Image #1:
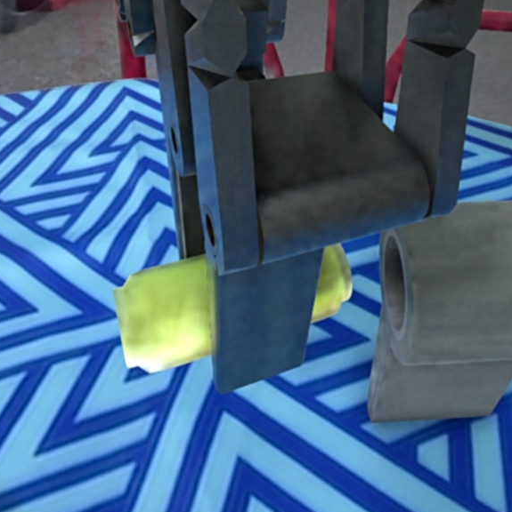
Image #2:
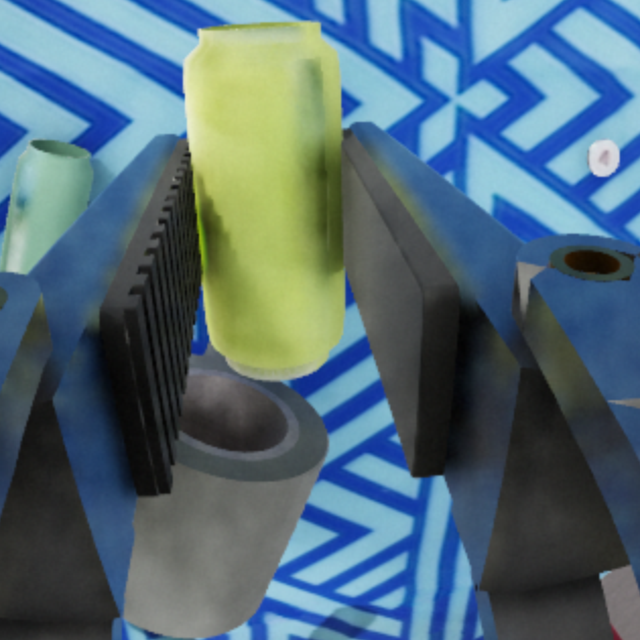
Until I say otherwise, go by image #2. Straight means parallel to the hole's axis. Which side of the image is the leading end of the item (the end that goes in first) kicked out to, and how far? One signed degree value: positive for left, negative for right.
-19°
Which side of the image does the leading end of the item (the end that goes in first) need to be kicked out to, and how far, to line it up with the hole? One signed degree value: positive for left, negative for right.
19°
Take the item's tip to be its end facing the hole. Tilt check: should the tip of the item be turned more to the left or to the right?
left
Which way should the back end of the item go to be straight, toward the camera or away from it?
Away from the camera, by 7°.
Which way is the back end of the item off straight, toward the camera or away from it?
Toward the camera, by 7°.
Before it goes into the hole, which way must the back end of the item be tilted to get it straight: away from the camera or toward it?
The back end must be tilted 7° away from the camera.
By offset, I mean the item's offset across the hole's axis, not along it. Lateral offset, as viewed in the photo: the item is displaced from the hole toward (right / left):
Right
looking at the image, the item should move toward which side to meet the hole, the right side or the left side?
the left side
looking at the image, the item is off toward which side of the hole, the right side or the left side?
the right side
